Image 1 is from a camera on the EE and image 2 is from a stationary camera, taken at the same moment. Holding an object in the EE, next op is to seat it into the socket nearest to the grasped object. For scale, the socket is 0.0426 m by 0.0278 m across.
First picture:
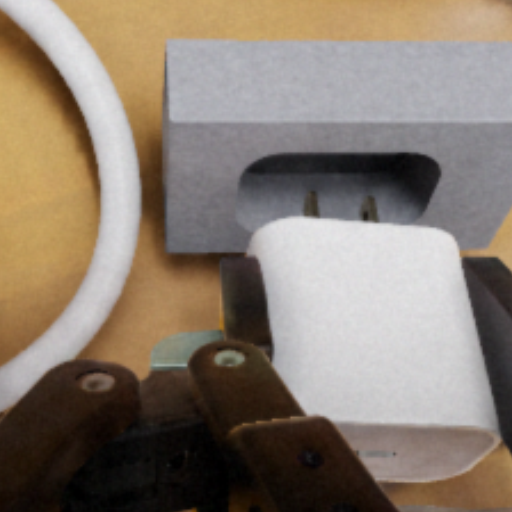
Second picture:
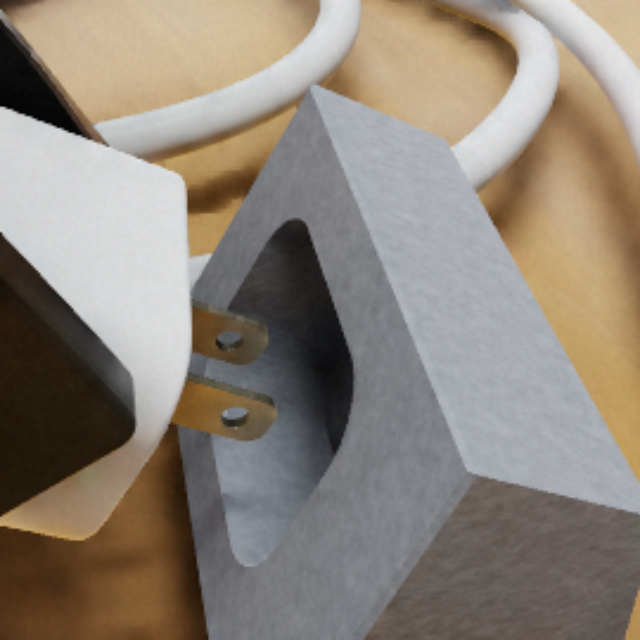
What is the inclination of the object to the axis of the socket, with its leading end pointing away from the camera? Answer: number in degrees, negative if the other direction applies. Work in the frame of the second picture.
-1
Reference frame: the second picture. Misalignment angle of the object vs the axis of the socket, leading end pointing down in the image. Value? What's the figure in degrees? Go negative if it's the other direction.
2
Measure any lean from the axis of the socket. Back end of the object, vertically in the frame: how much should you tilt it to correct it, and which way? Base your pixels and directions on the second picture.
2°, down
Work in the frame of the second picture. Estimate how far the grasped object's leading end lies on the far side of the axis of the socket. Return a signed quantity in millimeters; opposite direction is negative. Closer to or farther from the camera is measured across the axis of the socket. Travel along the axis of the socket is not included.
-0.1
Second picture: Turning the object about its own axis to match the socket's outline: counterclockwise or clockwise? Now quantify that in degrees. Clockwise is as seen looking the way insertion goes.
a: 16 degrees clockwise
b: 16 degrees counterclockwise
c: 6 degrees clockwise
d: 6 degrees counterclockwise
d
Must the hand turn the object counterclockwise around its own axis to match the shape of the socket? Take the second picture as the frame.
Yes
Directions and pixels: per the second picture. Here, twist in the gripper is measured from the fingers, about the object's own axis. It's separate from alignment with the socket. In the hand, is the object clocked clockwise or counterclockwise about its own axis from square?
Clockwise
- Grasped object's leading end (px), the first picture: (337, 198)
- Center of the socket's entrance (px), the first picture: (335, 195)
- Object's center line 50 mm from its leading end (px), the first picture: (367, 413)
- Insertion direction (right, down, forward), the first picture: [-0.06, -0.84, 0.54]
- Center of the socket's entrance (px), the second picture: (270, 379)
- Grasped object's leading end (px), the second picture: (266, 384)
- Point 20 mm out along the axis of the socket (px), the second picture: (103, 335)
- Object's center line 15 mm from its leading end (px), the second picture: (143, 347)
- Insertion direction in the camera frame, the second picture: [0.75, 0.33, 0.57]
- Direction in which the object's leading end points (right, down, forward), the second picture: [0.76, 0.36, 0.54]
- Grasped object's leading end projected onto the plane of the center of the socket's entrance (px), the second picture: (269, 384)
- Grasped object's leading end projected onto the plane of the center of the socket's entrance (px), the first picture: (337, 197)
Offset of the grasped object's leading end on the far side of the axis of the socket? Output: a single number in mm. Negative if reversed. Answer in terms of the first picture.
0.6
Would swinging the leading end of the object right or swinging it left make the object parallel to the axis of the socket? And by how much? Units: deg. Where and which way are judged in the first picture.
Left, 2 degrees
